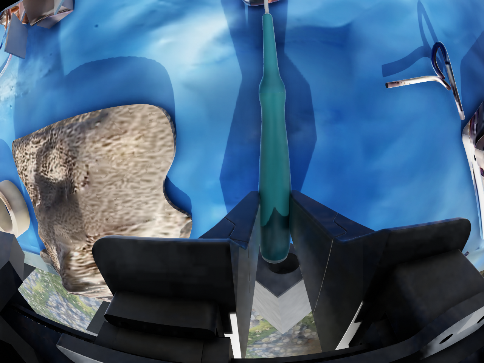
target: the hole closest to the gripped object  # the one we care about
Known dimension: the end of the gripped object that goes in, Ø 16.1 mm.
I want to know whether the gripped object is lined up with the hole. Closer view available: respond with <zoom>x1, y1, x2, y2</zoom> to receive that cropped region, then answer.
<zoom>210, 150, 340, 280</zoom>
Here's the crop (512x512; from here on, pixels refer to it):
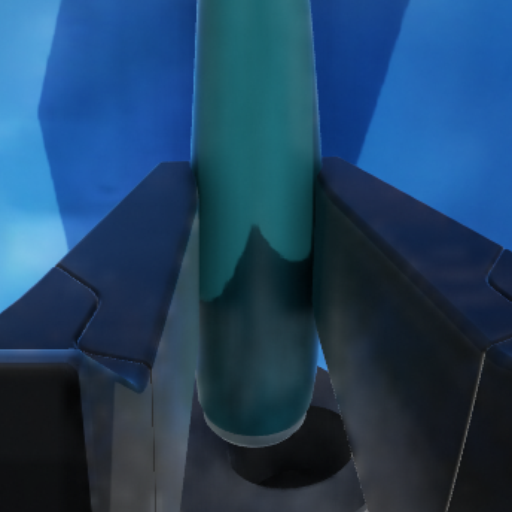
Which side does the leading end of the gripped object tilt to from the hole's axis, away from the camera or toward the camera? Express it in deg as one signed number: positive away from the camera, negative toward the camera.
1
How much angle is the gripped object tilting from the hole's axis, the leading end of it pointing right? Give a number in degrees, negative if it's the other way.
-7
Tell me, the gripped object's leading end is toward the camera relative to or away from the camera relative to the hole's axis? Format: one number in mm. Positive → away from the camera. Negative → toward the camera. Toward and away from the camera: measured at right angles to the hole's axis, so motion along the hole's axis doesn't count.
2.1
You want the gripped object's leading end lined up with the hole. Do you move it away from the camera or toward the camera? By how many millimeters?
Toward, 2.1 mm
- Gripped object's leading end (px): x=254, y=423
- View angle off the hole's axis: 50°
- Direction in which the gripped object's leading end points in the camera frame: [0.06, 0.94, 0.34]
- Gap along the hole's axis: 2.9 mm
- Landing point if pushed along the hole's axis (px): x=257, y=439
